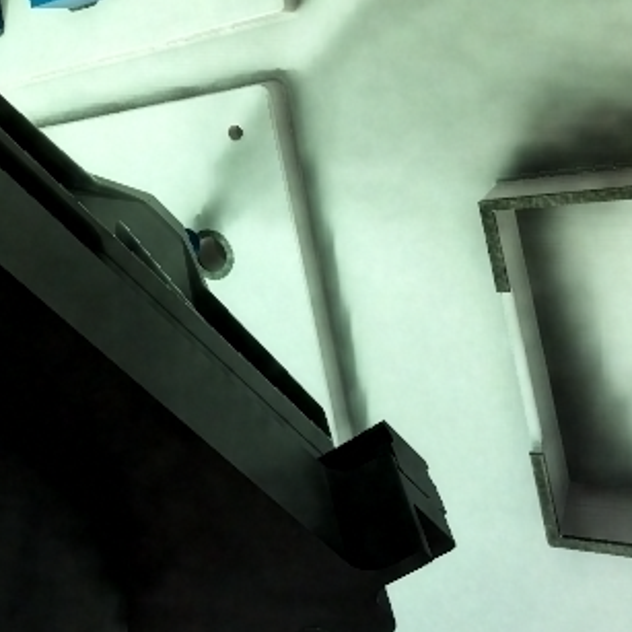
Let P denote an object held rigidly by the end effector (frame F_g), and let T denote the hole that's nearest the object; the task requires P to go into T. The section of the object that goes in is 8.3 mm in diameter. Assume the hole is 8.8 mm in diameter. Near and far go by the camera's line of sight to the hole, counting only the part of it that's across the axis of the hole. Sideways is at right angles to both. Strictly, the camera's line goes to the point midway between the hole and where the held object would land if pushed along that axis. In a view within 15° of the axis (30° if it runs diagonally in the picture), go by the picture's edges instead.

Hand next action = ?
Tilt the object's tail end 10° down in the image and 12° away from the camera, pivoting on its leading end. Shift the object 5 mm down in the image and 3 mm towards the camera. Then guide it straight in.
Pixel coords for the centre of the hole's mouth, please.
(211, 254)
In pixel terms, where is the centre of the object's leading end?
(185, 244)
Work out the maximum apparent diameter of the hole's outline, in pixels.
36 px
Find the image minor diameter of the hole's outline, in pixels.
30 px
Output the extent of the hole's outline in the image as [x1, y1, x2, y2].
[195, 237, 226, 272]
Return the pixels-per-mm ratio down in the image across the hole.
4.1
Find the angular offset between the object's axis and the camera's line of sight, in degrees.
24°
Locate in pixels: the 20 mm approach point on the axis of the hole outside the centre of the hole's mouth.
(168, 277)
